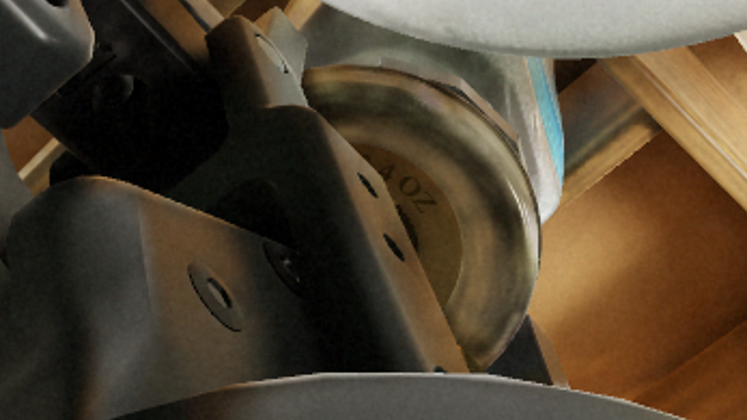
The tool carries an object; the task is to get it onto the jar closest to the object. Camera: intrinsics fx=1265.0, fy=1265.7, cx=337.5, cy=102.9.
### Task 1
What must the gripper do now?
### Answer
Swing the object's rear end 4° away from the viewer, pivoting on its leading end. Shift the object 0.21 cm to the right. Then slide it straight on.
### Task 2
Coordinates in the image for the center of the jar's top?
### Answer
[380, 209]
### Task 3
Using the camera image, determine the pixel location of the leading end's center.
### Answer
[357, 236]
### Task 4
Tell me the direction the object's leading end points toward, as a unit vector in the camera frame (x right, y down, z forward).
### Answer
[0.13, -0.33, 0.94]
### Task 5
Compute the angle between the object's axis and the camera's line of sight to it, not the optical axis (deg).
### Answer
26
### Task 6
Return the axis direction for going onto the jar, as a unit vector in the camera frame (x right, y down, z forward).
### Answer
[0.15, -0.38, 0.91]
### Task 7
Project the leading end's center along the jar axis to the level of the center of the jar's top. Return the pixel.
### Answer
[365, 207]
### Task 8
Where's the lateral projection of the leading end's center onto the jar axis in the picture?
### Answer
[372, 239]
